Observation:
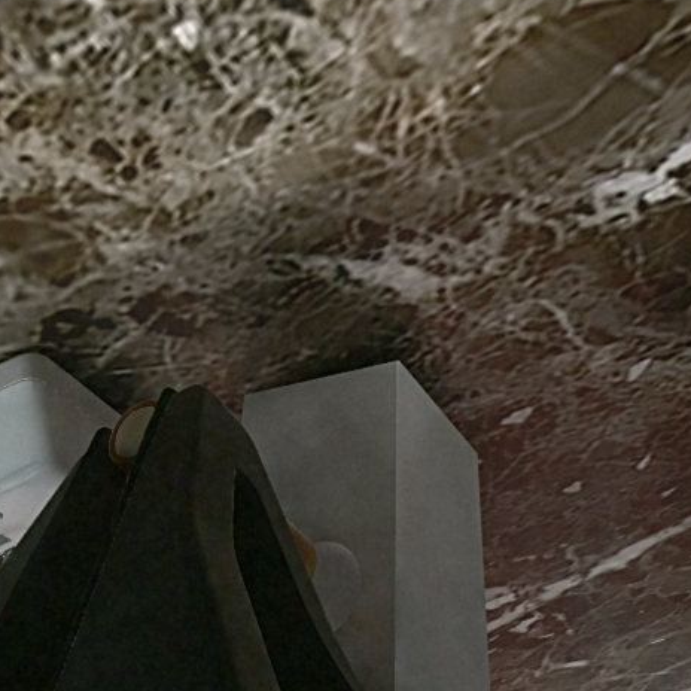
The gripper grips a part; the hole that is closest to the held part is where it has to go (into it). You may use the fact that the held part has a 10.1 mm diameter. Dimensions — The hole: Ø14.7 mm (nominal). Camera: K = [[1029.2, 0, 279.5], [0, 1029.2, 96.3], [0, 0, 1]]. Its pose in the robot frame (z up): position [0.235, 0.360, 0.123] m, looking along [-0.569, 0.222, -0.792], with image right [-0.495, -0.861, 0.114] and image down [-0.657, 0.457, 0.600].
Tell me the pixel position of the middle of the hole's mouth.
[319, 588]
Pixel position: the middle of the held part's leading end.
[294, 571]
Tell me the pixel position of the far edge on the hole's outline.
[289, 564]
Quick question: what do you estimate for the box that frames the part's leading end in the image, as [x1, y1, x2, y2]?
[268, 540, 321, 603]
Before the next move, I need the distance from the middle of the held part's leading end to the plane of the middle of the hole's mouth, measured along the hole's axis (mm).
1.9 mm
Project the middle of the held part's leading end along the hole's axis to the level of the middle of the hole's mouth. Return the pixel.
[300, 576]
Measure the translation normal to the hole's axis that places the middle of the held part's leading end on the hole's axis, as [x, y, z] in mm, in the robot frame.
[0.0, -2.9, 3.1]
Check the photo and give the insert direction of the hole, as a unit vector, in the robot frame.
[-1.00, 0.00, 0.00]
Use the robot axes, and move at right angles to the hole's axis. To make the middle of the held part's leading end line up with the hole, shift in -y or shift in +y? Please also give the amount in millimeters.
-y, 2.9 mm
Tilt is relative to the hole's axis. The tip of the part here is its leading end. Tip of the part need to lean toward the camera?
No
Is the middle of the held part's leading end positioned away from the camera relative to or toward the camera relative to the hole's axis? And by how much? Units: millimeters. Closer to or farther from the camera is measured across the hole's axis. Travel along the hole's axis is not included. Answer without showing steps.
away, 4.2 mm
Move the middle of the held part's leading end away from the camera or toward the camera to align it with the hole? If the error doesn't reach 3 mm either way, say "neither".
toward
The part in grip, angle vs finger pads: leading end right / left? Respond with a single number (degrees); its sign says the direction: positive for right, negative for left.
0
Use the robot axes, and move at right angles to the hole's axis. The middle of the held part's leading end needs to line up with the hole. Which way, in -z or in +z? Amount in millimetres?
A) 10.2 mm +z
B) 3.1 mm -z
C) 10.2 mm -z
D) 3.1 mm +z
D
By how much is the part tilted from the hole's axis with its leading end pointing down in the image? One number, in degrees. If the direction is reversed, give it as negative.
2
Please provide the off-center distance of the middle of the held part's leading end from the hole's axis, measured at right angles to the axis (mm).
4.3 mm
